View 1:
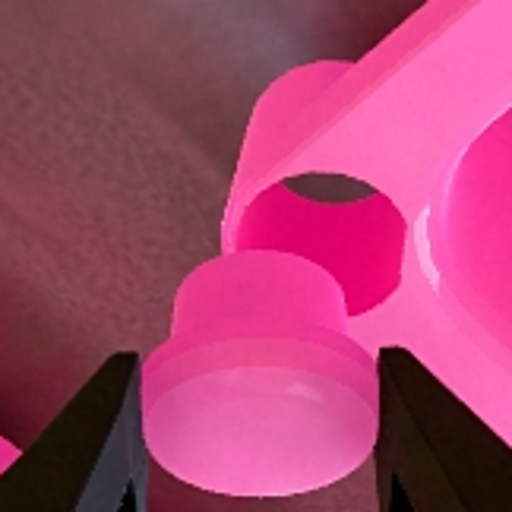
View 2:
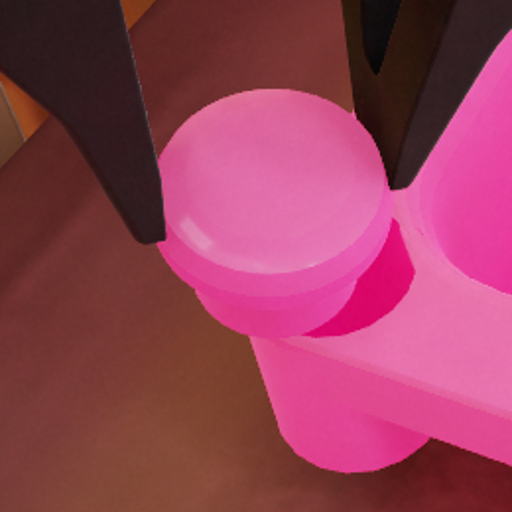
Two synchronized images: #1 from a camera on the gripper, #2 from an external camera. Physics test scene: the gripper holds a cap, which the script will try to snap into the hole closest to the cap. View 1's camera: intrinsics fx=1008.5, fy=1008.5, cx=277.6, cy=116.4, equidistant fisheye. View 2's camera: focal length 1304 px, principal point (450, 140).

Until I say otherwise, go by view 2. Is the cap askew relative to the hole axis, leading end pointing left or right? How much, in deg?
Left, 7 degrees

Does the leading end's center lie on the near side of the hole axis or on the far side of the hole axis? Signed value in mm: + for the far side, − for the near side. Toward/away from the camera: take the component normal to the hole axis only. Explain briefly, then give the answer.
View 2: leading end at (275, 264), hole at (333, 268)
View 1: leading end at (259, 309), hole at (323, 249)
Let g be the gap along the axis, d the offset away from view 2's camera, and s the offset to the right in view 2
s ≈ -7.4 mm
In view 2 it looks 2.4 mm out along the axis: 0.65 g + 0.76 d + 0.02 s = 2.4
In view 1 it looks 8.6 mm out along the axis: 0.56 g - 0.83 d + 0.01 s = 8.6
Solving: g = 9.0 mm, d = -4.4 mm
Final answer: -4.4

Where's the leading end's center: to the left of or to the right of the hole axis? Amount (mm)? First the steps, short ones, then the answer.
Leading end at (275, 264), hole at (333, 268)
Gap along the axis ≈ 9.0 mm
Pushed straight in, it lands at (287, 306)
Its miss has a component of 53.5 px left
Scale that way ≈ 7.28 px/mm
Offset = 53.5 / 7.28 = 7.3 mm
Final answer: Left, 7.3 mm

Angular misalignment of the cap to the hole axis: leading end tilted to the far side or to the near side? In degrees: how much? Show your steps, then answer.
If it were straight, the cap would be seen about 42° from end-on
It's seen about 31° from end-on
Its rear end leans 42 - 31 = 11° to the near side, so its leading end points to the far side
Final answer: Far side, 11 degrees

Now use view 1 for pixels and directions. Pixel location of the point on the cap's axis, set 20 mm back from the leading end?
(260, 437)

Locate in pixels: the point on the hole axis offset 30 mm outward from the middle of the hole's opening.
(307, 400)

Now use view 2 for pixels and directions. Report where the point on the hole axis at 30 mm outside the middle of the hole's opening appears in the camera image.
(296, 113)

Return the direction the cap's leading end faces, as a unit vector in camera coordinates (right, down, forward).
[-0.08, 0.60, 0.80]

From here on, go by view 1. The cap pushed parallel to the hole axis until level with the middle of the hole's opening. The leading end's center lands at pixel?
(266, 270)
